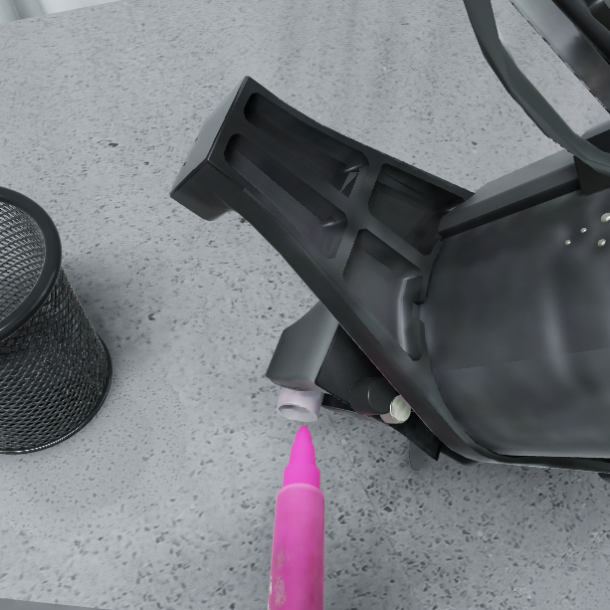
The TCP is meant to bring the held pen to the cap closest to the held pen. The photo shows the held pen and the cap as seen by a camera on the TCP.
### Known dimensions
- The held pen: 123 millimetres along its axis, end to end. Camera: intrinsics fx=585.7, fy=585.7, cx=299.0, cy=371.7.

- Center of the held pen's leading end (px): [303, 426]
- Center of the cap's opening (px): [296, 412]
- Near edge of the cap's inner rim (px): [297, 406]
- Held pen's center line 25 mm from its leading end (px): [300, 494]
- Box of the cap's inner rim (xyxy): [278, 404, 313, 420]
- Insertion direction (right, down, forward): [0.24, -0.87, 0.44]
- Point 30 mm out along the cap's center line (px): [274, 496]
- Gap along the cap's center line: 6.1 mm
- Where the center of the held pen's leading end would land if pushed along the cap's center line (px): [307, 409]
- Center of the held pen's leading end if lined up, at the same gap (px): [291, 429]
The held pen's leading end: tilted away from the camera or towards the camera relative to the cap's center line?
Away
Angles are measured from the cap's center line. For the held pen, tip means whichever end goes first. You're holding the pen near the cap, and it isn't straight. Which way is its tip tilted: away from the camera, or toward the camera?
away
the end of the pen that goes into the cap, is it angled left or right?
left
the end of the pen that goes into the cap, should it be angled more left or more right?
right
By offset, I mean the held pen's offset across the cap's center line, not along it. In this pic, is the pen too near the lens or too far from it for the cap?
Too near
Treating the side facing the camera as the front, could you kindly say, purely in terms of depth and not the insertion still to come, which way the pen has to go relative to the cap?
Toward the back
